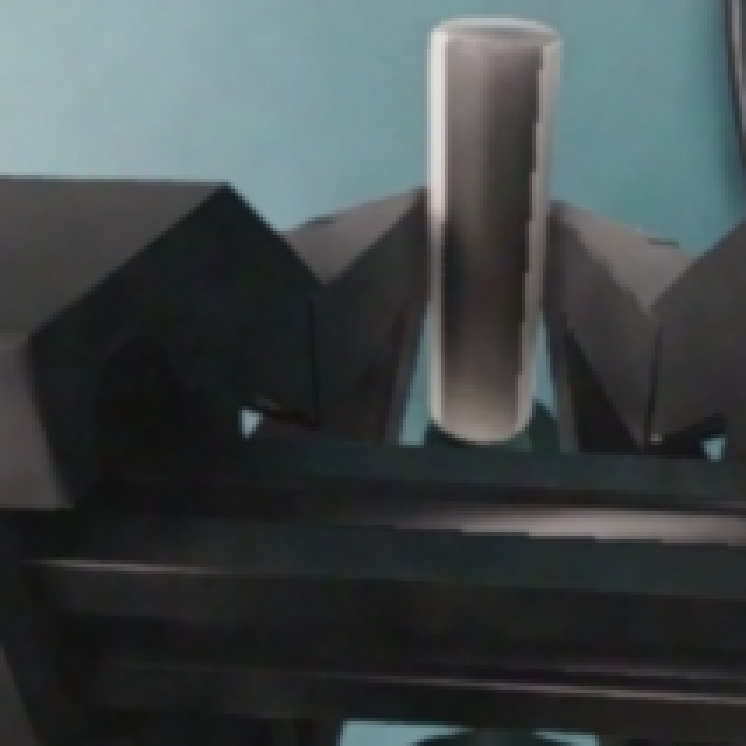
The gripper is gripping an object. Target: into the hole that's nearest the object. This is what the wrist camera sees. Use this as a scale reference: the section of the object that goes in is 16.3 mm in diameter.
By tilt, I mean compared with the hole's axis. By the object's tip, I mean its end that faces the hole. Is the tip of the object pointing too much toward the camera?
Yes
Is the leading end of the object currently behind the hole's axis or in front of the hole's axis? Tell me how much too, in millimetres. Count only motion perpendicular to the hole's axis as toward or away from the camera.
behind, 0.3 mm
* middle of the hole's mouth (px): [476, 443]
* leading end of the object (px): [480, 415]
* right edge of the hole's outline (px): [530, 447]
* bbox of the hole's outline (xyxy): [422, 403, 530, 487]
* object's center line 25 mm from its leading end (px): [487, 274]
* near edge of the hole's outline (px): [473, 488]
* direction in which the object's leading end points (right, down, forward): [-0.03, 0.87, 0.50]
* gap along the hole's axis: 6.9 mm
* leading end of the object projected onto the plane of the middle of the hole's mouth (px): [478, 442]
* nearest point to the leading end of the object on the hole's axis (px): [478, 416]
